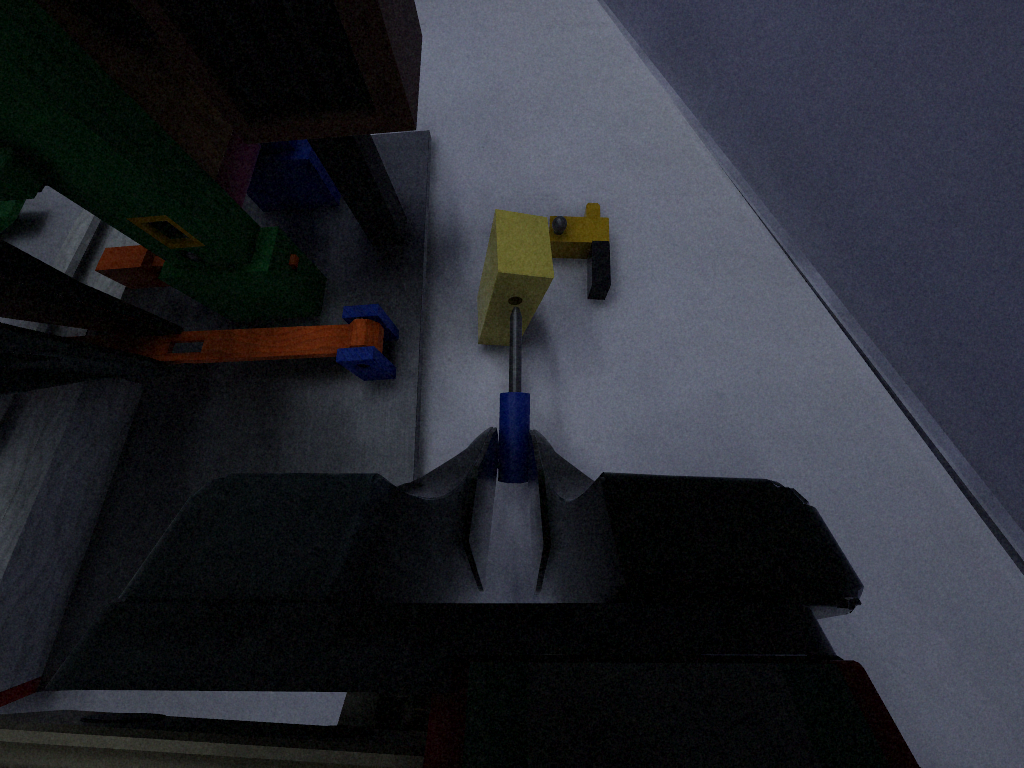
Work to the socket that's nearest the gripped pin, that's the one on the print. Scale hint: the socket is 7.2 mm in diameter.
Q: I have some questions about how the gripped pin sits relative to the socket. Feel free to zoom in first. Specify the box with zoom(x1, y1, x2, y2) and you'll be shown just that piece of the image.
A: zoom(490, 280, 590, 380)
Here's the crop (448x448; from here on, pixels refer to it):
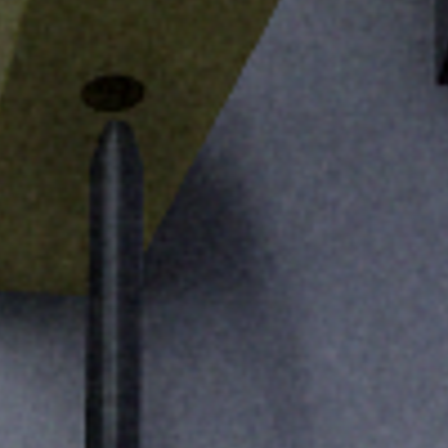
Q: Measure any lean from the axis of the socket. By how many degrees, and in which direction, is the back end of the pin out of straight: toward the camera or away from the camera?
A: 10°, away from the camera
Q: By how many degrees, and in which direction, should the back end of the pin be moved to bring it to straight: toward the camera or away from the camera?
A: 10°, toward the camera
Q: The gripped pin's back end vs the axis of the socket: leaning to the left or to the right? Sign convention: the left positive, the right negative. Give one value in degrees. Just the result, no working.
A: 4
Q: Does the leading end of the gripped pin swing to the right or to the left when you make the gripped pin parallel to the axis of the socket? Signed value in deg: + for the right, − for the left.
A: -4
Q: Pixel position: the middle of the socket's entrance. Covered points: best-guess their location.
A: (113, 93)
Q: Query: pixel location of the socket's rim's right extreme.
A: (145, 91)
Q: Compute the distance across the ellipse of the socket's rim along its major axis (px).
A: 65 px
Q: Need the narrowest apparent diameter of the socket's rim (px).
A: 38 px
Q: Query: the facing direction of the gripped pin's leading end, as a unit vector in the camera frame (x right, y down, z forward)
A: [0.01, -0.99, 0.16]
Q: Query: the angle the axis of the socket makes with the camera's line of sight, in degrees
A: 56°
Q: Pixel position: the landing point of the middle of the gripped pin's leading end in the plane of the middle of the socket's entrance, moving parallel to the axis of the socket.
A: (115, 94)
